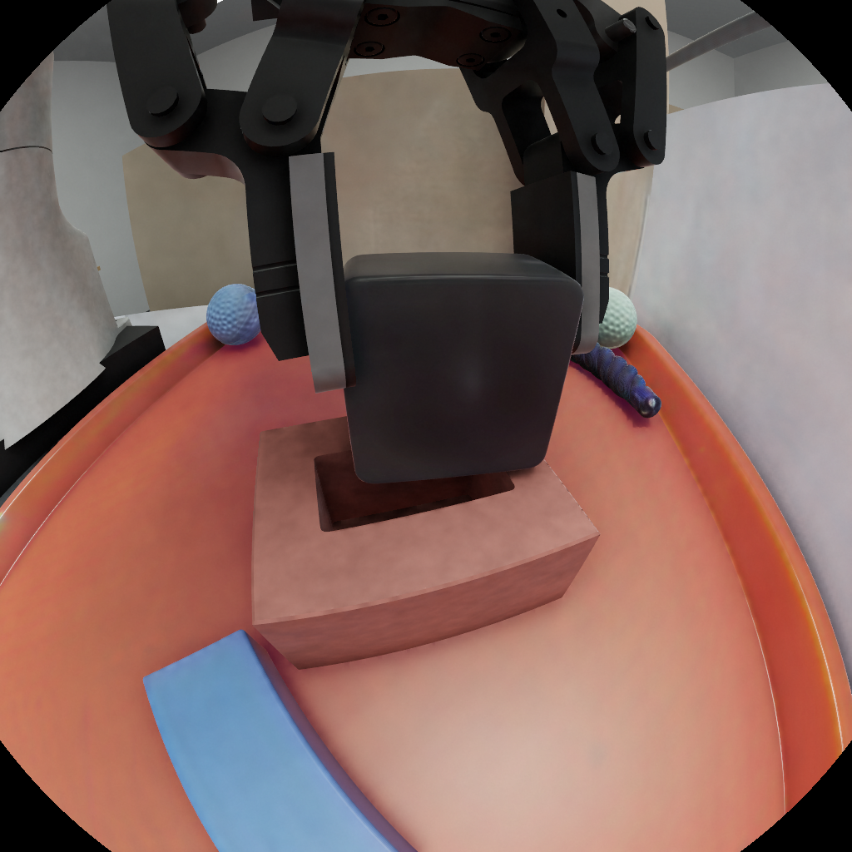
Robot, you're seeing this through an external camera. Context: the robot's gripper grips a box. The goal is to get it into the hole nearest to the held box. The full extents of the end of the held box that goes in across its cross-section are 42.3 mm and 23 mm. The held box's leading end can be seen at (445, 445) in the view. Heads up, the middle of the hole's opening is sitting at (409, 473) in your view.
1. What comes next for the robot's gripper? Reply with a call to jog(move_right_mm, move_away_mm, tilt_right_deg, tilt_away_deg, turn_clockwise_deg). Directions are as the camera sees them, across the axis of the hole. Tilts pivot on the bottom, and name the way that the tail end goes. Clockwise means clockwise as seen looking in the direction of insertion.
jog(-8.3, -7.1, -1, 0, -8)
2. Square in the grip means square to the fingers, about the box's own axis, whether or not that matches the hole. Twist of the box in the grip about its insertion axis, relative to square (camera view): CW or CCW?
CW
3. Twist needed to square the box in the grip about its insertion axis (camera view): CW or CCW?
CCW
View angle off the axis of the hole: 45 degrees
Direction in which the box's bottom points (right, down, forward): [-0.02, 0.79, 0.61]
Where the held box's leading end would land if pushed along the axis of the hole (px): (445, 453)
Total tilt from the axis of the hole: 1 degree
